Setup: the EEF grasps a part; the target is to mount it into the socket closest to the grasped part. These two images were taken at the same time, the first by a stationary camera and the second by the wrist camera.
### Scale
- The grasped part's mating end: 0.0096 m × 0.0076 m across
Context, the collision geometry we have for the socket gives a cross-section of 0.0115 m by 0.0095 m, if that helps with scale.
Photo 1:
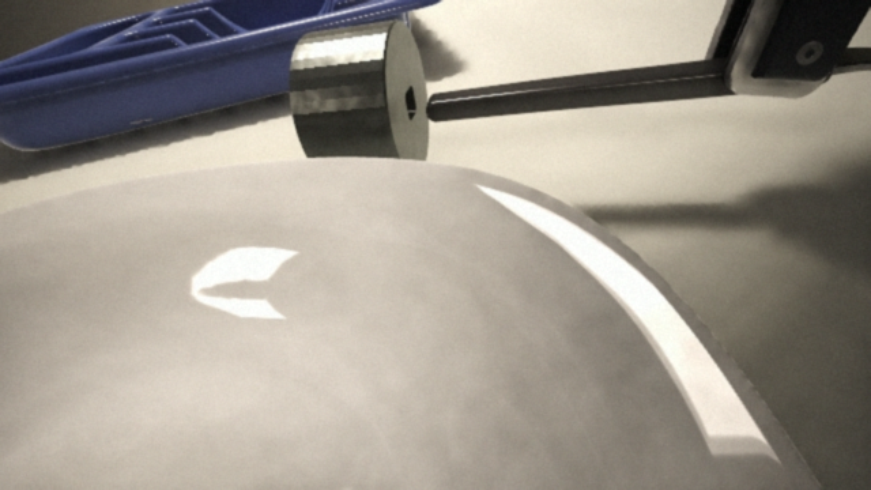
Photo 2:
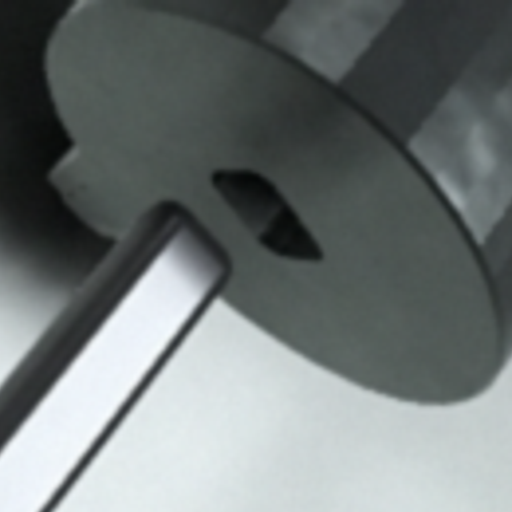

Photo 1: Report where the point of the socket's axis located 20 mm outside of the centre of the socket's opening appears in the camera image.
[468, 97]
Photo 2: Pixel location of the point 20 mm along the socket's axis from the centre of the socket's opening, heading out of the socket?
[149, 359]
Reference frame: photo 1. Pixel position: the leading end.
[427, 108]
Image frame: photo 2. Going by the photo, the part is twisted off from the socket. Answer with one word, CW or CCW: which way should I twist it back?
CW
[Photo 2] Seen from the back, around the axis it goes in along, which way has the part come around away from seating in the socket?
Counterclockwise
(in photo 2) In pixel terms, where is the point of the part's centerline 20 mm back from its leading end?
[78, 379]
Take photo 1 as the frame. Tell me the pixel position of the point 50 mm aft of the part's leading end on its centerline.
[584, 92]
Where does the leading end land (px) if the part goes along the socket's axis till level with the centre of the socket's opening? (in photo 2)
[235, 184]
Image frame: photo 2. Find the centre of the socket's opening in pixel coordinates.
[266, 215]
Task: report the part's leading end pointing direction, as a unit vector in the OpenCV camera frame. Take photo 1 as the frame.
[-0.97, 0.02, 0.23]
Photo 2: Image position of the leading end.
[199, 227]
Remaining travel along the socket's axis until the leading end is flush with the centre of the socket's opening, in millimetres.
6.4 mm
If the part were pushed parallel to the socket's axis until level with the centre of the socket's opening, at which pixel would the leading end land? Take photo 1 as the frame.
[409, 110]
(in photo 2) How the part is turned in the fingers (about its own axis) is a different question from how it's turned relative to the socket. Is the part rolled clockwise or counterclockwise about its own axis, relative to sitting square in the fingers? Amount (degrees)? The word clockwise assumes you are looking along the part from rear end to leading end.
counterclockwise, 8 deg
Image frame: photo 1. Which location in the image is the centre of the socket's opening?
[411, 103]
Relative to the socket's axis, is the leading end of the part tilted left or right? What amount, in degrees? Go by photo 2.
left, 1 deg
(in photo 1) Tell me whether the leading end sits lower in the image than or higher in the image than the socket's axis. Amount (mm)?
lower, 2.2 mm
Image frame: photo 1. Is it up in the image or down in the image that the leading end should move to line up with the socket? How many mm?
up, 2.2 mm
